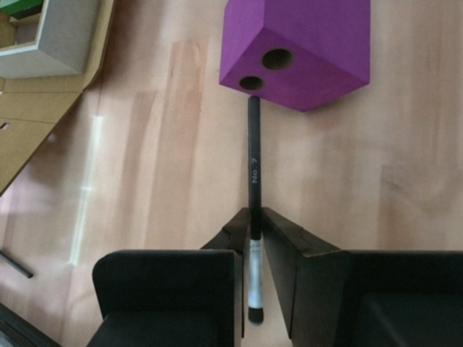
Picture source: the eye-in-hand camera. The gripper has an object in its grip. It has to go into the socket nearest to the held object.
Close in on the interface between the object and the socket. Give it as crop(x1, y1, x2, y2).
crop(210, 40, 320, 150)
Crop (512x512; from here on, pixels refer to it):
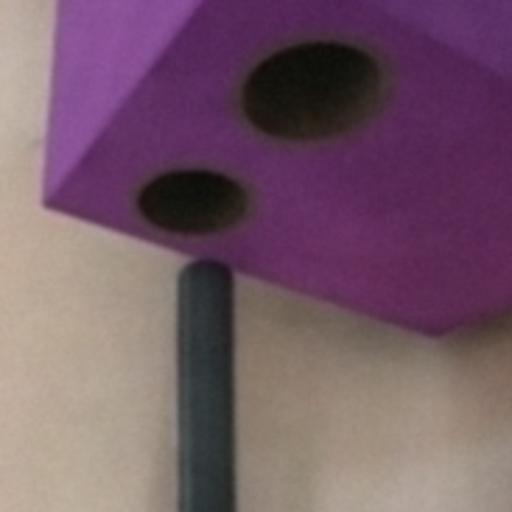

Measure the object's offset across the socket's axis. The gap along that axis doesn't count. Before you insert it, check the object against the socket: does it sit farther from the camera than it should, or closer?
Farther

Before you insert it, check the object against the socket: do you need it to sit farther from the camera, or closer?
Closer

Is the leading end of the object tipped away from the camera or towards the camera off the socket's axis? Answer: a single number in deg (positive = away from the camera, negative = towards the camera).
-9

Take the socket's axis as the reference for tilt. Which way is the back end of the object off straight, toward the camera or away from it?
Away from the camera, by 9°.
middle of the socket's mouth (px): (192, 204)

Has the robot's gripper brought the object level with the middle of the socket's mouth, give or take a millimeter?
no
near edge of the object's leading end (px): (205, 249)
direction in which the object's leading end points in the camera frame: [-0.02, -1.00, -0.07]
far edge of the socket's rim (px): (191, 234)

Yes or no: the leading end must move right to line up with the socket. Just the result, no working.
no
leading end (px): (204, 260)

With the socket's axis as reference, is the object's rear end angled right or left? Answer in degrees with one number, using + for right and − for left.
4
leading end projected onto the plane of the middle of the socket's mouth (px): (207, 218)
